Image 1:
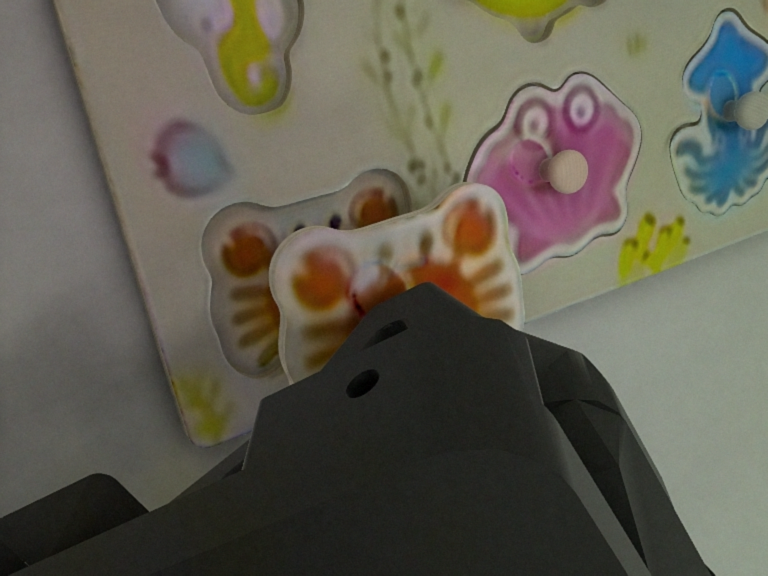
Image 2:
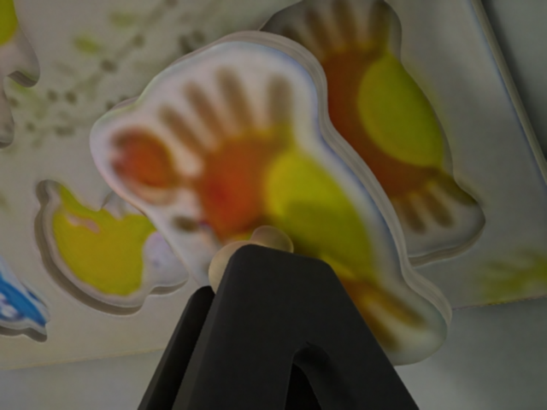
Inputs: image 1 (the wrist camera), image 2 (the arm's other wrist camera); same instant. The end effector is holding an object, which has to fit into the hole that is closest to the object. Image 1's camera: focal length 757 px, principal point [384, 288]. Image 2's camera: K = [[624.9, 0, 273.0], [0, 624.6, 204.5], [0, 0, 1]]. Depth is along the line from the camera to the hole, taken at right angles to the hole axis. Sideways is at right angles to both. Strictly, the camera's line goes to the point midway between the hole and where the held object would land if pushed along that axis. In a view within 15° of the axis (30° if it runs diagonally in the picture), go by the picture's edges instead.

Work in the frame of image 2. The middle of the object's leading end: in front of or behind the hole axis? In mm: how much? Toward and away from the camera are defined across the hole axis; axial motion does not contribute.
3.8 mm in front

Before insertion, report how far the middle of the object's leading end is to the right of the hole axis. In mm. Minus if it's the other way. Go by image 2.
-2.5

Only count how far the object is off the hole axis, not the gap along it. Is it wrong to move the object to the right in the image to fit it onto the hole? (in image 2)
No

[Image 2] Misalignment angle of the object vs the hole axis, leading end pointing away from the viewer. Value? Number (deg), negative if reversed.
-1

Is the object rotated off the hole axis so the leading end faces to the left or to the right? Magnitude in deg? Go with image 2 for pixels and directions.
2 degrees left

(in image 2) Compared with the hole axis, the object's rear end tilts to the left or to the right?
right

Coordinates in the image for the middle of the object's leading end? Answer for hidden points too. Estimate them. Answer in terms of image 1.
[401, 300]

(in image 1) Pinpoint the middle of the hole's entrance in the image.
[322, 271]

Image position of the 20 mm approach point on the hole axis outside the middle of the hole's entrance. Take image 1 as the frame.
[358, 286]

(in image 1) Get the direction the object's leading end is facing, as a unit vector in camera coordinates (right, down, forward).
[-0.45, -0.21, 0.87]

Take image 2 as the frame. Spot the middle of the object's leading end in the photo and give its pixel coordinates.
[269, 226]

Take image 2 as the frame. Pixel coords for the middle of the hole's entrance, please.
[339, 153]

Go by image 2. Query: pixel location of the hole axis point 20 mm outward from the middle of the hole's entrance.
[301, 207]

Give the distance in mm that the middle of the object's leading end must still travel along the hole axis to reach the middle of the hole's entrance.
32.1 mm

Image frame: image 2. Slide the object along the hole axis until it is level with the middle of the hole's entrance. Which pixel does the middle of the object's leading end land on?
[337, 132]

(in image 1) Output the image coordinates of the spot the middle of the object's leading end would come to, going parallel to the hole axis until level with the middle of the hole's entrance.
[338, 273]

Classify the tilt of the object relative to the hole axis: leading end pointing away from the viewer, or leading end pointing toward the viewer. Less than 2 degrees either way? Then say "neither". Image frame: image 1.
neither
